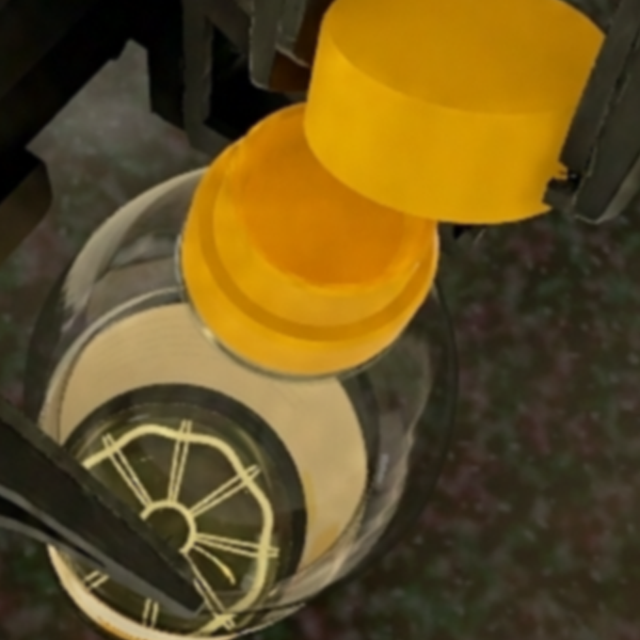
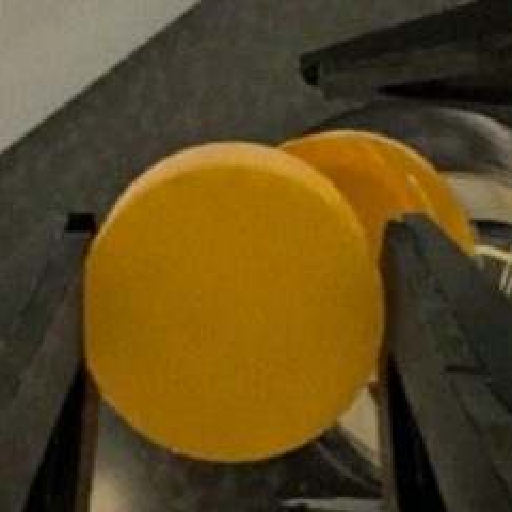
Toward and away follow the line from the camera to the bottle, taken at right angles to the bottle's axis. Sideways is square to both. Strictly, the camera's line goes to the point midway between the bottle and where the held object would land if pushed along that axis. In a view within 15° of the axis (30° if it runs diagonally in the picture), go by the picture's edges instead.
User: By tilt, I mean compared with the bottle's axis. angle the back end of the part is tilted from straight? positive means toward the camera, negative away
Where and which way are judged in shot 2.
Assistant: +25°

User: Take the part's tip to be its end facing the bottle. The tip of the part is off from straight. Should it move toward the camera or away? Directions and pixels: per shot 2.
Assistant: toward

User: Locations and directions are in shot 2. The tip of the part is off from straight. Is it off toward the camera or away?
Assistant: away

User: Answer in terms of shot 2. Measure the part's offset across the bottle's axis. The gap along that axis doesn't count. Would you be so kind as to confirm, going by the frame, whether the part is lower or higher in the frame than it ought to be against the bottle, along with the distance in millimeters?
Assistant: Lower, 8.5 mm

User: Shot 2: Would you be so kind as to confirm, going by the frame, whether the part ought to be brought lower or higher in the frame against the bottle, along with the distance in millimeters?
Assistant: Higher, 8.5 mm

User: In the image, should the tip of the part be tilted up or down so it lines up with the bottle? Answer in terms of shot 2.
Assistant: down

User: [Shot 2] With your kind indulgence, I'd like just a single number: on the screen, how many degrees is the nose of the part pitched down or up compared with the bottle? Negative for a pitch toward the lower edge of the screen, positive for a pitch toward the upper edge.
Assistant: +12°

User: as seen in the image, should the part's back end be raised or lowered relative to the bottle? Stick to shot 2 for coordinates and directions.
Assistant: it should be raised.

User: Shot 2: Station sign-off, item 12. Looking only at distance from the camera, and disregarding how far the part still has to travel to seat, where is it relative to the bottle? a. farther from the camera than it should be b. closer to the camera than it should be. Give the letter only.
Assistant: a

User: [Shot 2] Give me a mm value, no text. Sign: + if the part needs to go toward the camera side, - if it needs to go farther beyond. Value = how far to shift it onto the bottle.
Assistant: 3.1

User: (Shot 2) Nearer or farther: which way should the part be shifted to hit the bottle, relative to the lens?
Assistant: Nearer
